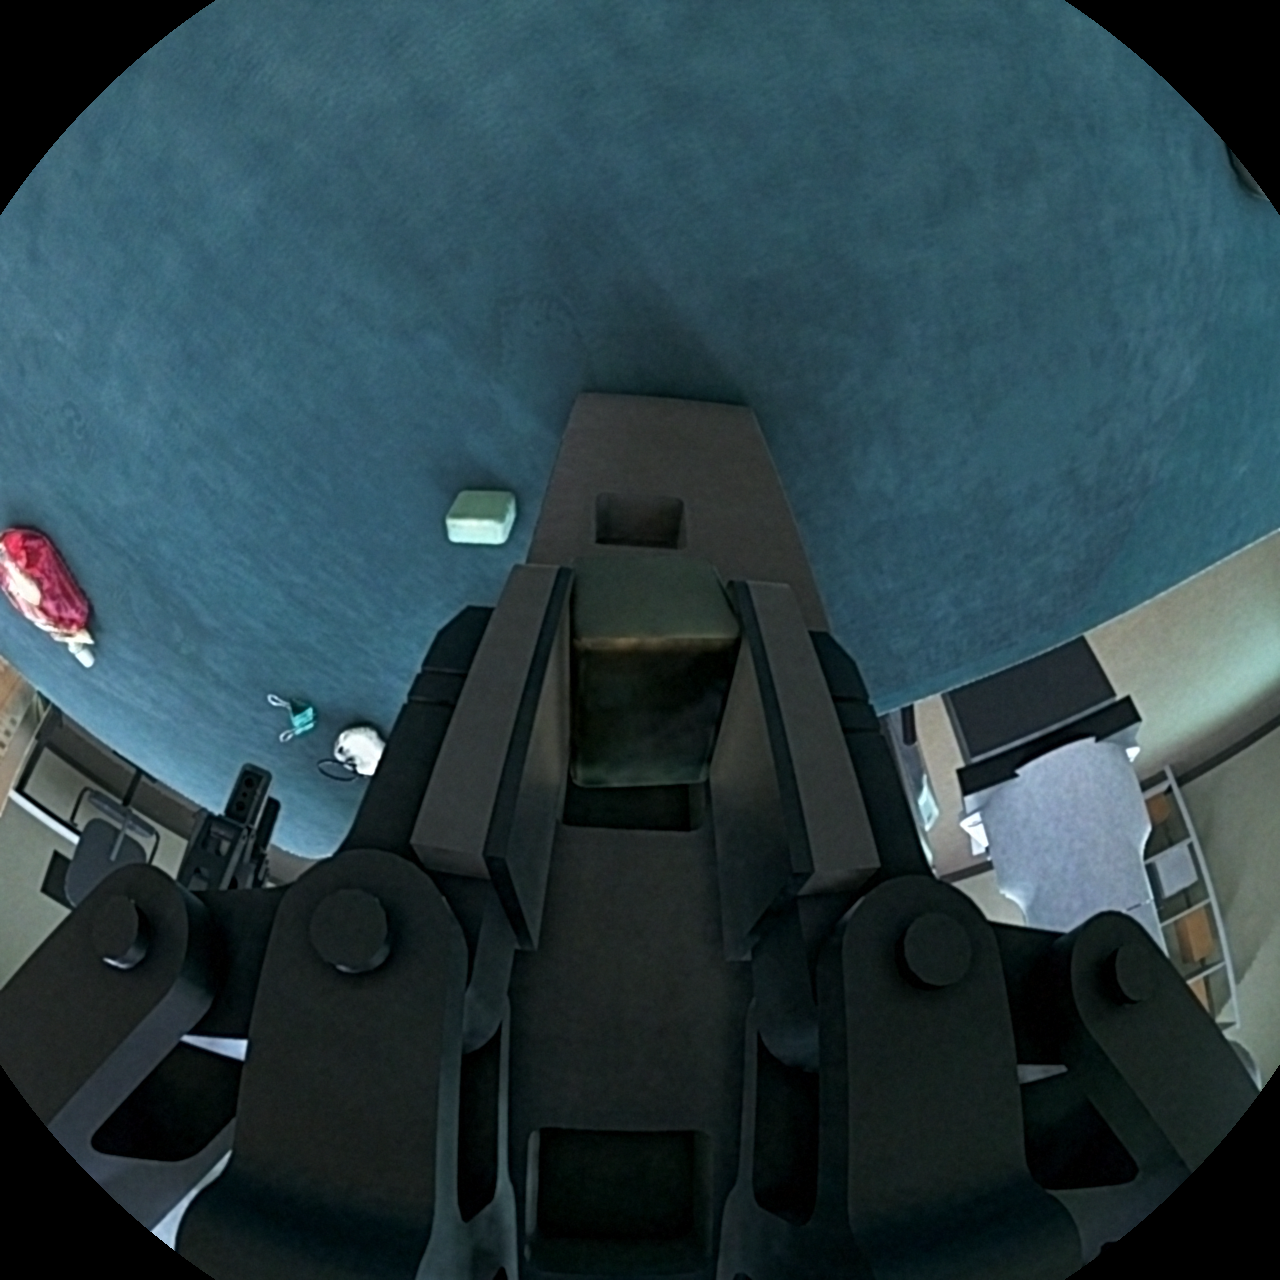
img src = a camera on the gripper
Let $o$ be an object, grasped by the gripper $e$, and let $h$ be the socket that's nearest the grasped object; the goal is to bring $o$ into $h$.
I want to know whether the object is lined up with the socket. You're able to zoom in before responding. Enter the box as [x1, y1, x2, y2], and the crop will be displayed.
[430, 490, 860, 920]
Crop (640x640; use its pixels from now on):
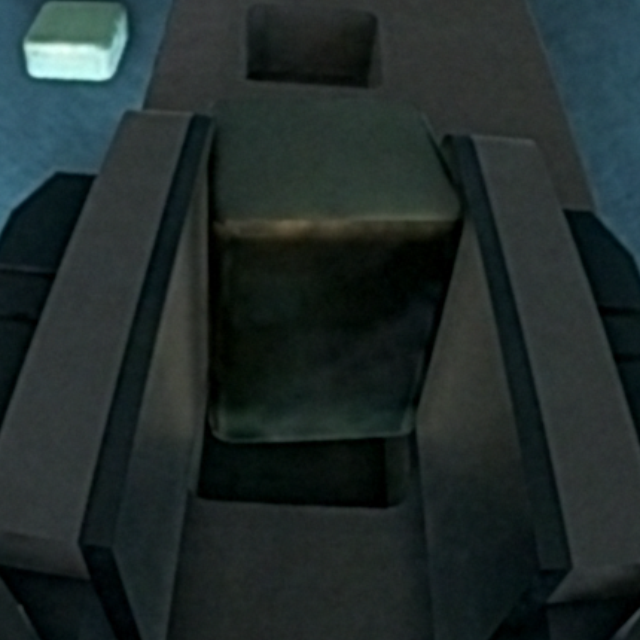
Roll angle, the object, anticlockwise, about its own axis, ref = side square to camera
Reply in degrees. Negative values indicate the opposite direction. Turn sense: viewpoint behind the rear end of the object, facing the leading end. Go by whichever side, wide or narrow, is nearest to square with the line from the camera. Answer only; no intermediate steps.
11.1
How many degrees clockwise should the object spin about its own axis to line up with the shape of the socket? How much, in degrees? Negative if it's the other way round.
6.8
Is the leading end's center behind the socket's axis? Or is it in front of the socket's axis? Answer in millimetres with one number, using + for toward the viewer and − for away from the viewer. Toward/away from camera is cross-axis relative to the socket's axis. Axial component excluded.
-0.1
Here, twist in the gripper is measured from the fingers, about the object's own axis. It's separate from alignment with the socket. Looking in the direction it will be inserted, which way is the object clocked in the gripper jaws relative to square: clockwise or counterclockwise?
Counterclockwise
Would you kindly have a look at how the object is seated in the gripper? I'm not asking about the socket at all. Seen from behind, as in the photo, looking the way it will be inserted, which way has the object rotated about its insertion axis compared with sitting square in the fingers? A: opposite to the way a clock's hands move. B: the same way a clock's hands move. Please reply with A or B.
A
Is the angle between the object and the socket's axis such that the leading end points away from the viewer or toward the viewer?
toward
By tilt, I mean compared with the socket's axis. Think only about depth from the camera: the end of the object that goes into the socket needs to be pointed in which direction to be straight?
Away from the camera
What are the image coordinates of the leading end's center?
(305, 365)
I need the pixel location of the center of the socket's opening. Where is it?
(300, 406)
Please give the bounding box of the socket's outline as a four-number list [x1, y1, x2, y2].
[183, 313, 411, 509]
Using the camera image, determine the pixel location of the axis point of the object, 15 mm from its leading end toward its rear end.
(320, 235)
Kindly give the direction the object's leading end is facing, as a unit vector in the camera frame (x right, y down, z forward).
[-0.08, 0.80, 0.59]
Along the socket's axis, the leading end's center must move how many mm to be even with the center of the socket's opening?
7.7 mm
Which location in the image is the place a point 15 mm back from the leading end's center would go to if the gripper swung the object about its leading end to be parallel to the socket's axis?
(319, 261)
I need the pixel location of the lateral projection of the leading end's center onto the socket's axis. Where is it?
(306, 366)
